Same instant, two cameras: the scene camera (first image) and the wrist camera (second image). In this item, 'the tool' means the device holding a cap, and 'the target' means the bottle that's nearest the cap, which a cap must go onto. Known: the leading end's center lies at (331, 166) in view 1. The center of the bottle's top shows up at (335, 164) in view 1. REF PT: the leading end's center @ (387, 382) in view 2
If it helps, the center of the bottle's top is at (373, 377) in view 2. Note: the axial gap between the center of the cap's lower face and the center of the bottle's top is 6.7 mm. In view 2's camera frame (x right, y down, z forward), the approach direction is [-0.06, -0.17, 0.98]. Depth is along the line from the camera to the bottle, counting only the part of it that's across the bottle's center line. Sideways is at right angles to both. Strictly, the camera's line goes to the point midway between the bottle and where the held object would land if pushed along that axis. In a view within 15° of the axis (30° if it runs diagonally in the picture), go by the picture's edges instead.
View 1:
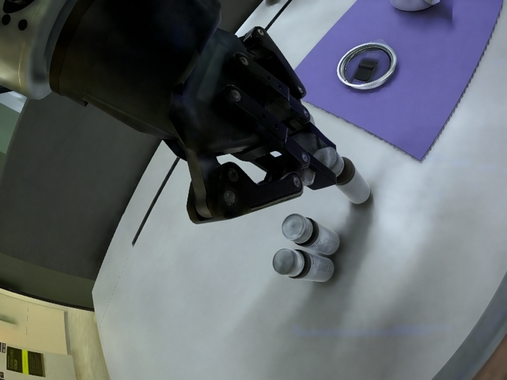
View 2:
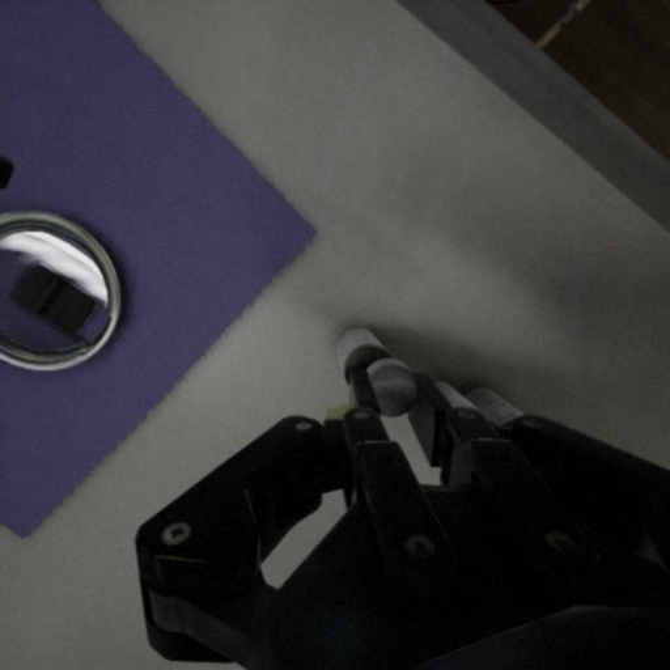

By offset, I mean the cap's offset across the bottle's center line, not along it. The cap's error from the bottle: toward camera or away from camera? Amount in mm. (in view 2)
Away from camera, 2.9 mm.
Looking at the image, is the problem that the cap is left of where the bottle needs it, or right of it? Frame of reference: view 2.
It's right of it.
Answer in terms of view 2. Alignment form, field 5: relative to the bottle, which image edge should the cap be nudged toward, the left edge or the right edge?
Left edge
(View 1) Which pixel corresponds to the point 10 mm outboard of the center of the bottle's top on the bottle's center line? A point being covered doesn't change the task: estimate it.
(330, 159)
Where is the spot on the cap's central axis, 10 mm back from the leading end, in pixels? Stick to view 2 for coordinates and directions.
(391, 389)
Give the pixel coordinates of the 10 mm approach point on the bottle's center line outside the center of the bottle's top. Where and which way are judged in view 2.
(377, 383)
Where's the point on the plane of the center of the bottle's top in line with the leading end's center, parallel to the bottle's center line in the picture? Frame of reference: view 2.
(384, 378)
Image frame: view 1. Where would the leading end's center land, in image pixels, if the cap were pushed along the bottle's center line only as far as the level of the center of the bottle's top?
(334, 170)
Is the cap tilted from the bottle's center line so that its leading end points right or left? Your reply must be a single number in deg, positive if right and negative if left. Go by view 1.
-1
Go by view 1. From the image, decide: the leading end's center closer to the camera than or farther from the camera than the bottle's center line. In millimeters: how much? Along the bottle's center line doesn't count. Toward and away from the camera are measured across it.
3.4 mm closer
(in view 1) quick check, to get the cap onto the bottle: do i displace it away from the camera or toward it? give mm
away from the camera, 3.4 mm
